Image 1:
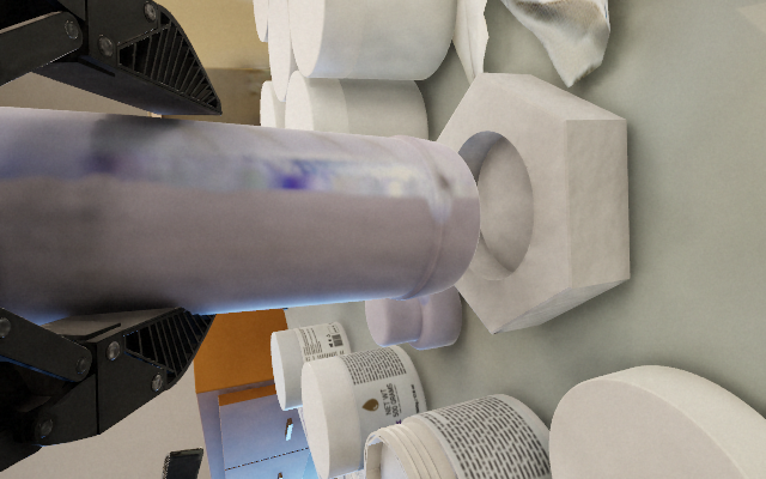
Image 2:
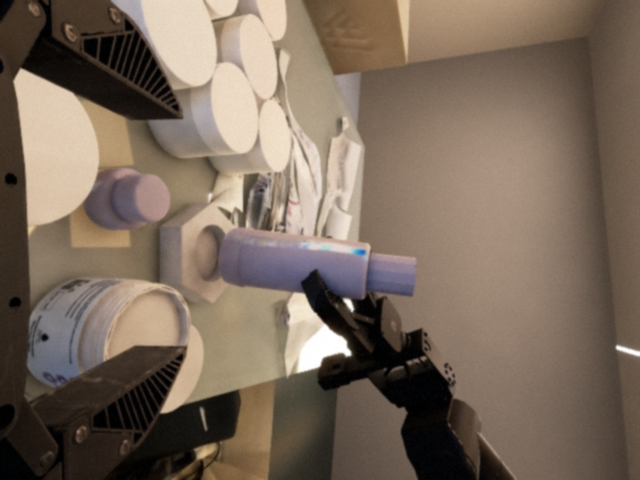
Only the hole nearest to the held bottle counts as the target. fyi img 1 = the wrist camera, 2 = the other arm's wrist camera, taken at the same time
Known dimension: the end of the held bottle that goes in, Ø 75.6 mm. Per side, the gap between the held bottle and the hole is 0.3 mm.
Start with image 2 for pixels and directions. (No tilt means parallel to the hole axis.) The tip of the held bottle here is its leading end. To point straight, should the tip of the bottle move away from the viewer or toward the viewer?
away
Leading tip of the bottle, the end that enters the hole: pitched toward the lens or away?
Toward the lens
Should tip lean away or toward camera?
away
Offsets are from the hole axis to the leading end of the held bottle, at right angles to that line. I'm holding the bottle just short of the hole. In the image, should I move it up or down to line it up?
up
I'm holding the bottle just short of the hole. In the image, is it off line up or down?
down
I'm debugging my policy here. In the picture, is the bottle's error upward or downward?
Downward
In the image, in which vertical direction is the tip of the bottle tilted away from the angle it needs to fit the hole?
Up
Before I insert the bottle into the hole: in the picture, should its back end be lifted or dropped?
Lifted
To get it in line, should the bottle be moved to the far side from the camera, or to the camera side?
To the far side from the camera, 3 mm.
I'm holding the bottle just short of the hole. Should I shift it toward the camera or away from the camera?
I should shift it away from the camera.
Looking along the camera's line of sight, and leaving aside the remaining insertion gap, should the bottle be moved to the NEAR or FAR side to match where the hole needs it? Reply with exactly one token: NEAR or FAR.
FAR
